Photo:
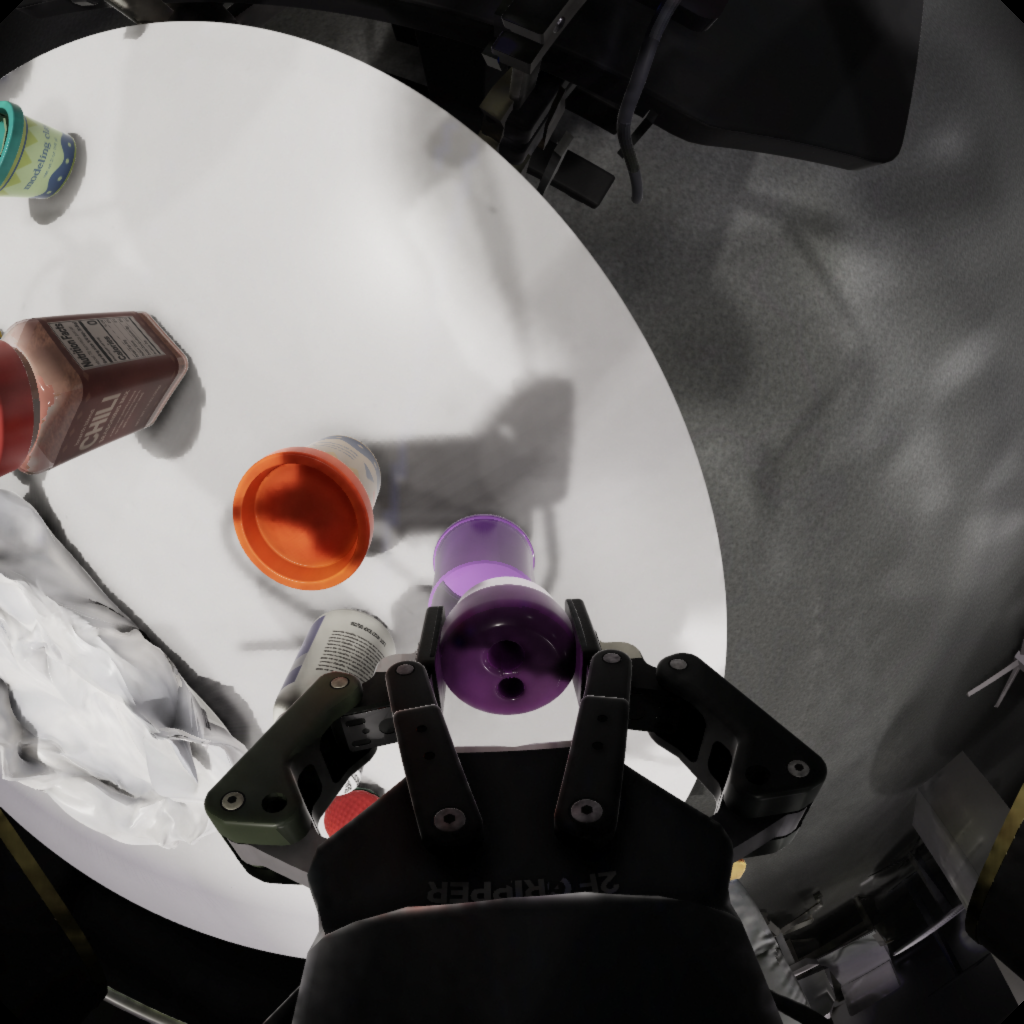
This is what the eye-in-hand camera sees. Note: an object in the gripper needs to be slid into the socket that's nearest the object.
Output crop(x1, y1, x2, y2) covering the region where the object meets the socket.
crop(330, 430, 610, 710)
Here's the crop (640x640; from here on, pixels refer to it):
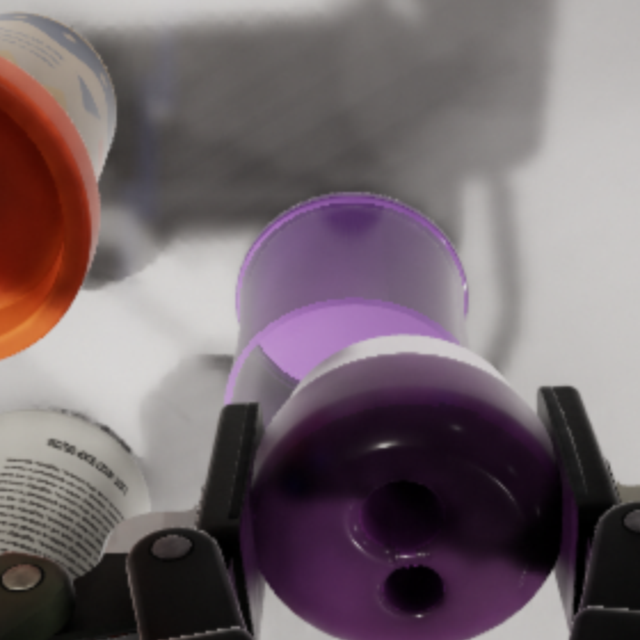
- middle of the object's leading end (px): (403, 446)
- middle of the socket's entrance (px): (354, 413)
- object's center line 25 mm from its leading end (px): (408, 537)
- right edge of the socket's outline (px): (477, 406)
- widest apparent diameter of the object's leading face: 249 px
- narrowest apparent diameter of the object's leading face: 211 px
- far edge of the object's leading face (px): (407, 546)
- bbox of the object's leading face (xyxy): [278, 334, 526, 547]
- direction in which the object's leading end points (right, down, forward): [-0.04, -0.30, 0.95]
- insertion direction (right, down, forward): [-0.06, -0.36, 0.93]
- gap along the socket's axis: 10.1 mm
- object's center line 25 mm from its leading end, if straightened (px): (412, 546)
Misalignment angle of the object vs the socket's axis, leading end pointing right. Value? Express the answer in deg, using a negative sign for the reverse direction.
1
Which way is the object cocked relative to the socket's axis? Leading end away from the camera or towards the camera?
away
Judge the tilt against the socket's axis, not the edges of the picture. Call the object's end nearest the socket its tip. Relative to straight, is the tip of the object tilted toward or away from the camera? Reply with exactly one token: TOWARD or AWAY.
AWAY
